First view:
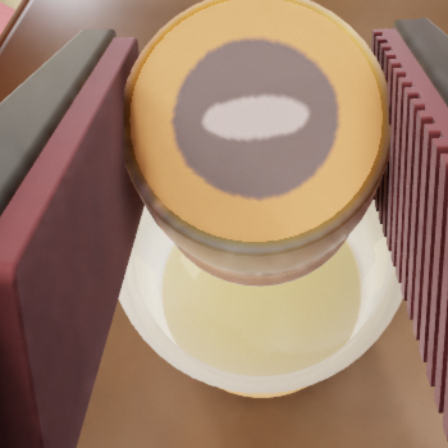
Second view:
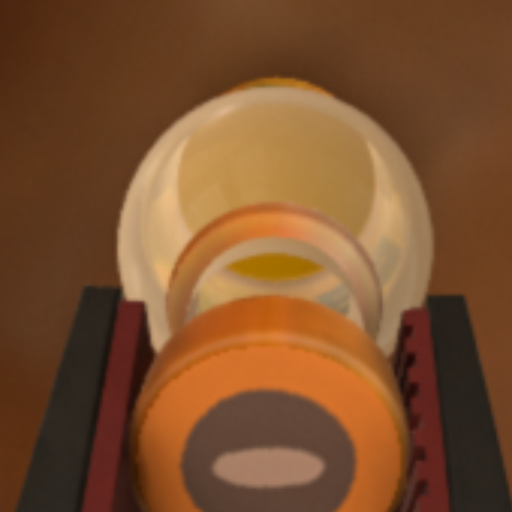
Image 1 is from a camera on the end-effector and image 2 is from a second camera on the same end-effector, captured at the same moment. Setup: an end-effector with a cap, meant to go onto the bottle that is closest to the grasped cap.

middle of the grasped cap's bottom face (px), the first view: (257, 149)
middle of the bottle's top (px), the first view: (259, 174)
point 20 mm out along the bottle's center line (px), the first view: (258, 138)
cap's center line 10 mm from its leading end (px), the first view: (256, 126)
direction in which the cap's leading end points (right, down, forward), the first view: [0.03, 0.13, 0.99]
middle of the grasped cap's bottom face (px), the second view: (270, 417)
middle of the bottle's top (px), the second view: (274, 318)
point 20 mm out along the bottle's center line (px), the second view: (273, 362)
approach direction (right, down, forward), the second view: [0.04, -0.04, 1.00]
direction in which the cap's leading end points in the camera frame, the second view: [0.05, -0.05, 1.00]
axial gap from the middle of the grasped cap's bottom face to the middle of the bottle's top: 0.0288 m
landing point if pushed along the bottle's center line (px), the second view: (272, 344)
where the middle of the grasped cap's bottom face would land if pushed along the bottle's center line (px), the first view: (258, 200)
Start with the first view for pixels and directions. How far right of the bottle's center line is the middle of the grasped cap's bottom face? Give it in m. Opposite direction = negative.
-0.0001
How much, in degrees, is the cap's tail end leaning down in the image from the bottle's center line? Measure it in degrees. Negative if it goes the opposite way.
1
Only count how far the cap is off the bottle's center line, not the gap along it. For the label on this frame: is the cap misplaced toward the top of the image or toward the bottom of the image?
Bottom
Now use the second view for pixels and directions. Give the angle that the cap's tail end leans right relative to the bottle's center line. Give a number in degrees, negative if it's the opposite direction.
-1
